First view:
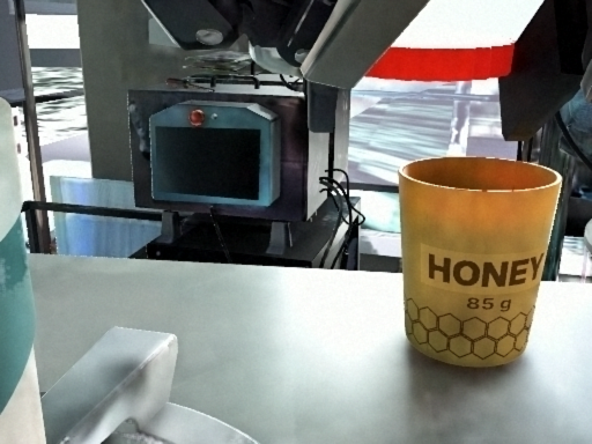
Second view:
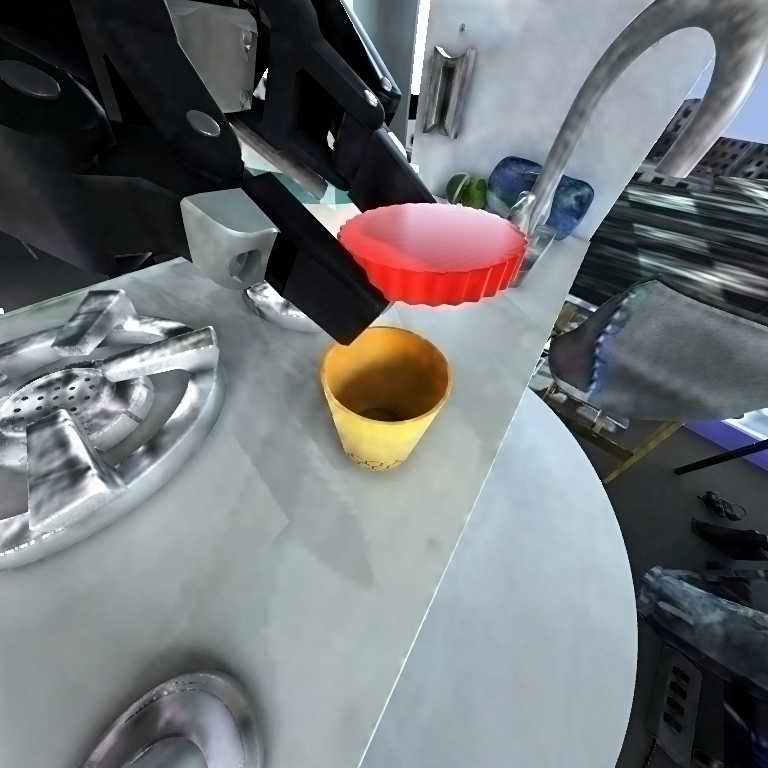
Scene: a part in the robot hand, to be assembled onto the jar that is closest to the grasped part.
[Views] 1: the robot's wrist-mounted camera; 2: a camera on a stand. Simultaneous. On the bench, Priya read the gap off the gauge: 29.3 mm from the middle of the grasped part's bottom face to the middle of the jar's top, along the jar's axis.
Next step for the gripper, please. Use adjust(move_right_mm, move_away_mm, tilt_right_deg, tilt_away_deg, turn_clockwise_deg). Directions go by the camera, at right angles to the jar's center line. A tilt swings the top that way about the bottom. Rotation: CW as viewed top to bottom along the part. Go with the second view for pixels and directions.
adjust(-6.3, -18.3, 5, -1, 0)
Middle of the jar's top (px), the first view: (477, 171)
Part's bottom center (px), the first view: (416, 65)
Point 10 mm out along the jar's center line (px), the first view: (480, 136)
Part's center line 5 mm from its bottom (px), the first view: (417, 47)
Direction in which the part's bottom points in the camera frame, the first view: [-0.01, 0.92, 0.38]
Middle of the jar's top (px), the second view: (387, 367)
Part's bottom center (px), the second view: (426, 259)
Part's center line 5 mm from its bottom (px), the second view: (428, 240)
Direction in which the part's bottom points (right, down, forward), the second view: [0.01, 0.64, 0.77]
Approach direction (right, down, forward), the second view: [-0.07, 0.61, 0.79]
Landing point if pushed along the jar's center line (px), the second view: (410, 335)
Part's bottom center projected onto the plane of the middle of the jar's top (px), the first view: (410, 171)
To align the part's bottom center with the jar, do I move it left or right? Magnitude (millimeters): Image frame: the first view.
Right, 18.8 mm
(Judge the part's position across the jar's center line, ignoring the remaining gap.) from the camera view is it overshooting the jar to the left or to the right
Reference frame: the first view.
to the left
